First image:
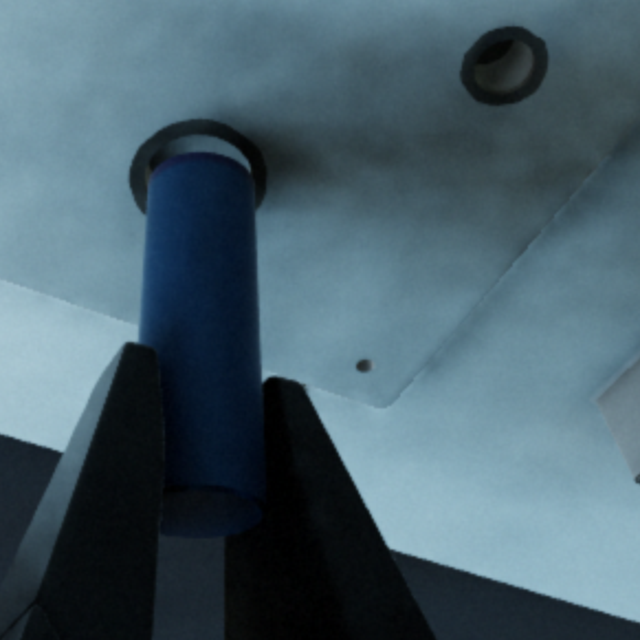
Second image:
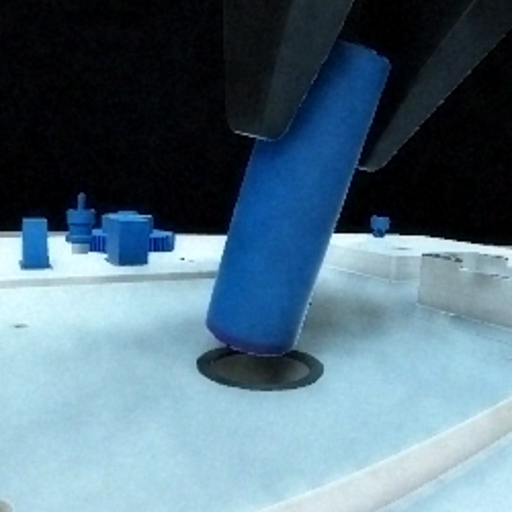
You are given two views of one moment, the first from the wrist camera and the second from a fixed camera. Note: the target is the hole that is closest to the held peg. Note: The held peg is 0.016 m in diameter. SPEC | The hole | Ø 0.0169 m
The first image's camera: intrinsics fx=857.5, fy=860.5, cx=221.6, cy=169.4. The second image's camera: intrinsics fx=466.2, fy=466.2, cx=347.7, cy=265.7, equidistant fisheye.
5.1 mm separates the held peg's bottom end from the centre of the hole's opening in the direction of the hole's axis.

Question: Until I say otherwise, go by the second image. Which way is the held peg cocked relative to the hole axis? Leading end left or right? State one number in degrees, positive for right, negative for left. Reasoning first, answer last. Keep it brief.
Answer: Leading end at [250, 332]
30 mm back along its center line: [302, 162]
If it were straight, that would be at [260, 154]
The difference has a component of 41.6 px right
At about 6.25 px/mm, that's 41.6 / 6.25 = 6.7 mm
Its back end leans asin(6.7 / 30) = 13° that way, so its leading end points left
Answer: -13
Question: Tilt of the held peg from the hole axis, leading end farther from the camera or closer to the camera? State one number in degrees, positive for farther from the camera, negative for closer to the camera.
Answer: +9
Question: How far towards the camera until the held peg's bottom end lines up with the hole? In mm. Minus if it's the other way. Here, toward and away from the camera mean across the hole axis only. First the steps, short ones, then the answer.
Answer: The second image: leading end at [250, 332], hole at [261, 364]
The first image: leading end at [201, 185], hole at [198, 181]
Let g be the gap along the axis, d the offset away from the second image's camera, and s the offset to the right in the second image
s ≈ -2.1 mm
In the second image it looks 5.4 mm out along the axis: 0.94 g + 0.35 d = 5.4
In the first image it looks 0.4 mm across the axis (right is positive): 0.84 d + 0.55 s = 0.4
Solving: g = 5.1 mm, d = 1.9 mm
Answer: +1.9
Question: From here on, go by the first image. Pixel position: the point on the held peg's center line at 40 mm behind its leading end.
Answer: [197, 439]
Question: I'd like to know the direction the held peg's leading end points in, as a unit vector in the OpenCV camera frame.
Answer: [0.00, -0.75, 0.66]
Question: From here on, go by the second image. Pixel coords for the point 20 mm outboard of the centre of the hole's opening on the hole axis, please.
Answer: [266, 248]
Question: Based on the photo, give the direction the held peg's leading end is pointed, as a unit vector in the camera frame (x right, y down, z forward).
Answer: [-0.32, 0.92, 0.24]
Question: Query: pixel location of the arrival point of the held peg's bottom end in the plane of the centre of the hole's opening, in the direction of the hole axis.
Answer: [249, 360]
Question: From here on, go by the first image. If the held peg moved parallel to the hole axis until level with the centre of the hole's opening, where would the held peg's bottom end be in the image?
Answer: [201, 166]
